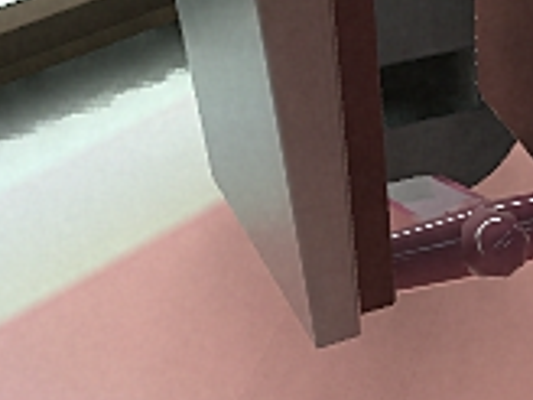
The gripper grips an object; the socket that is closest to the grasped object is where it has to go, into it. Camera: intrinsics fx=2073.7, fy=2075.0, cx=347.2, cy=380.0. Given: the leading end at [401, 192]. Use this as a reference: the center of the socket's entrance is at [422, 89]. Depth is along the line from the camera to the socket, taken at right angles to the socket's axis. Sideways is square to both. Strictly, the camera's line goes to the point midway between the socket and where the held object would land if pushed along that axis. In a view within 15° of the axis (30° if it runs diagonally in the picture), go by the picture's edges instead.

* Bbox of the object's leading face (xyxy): [367, 173, 434, 212]
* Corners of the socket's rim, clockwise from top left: [364, 70], [469, 47], [479, 107], [375, 130]
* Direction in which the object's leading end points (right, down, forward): [-0.22, -0.22, 0.95]
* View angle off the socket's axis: 16.4 deg
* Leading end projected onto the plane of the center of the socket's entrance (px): [392, 186]
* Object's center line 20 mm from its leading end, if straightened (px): [464, 238]

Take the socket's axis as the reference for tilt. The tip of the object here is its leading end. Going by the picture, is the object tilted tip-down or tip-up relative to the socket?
tip-down

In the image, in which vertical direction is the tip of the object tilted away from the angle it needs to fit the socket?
Down

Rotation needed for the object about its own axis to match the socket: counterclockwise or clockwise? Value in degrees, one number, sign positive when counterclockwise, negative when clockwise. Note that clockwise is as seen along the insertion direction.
-1.5

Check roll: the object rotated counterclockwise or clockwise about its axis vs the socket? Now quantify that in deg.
Counterclockwise, 1.5 deg
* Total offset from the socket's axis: 9 mm
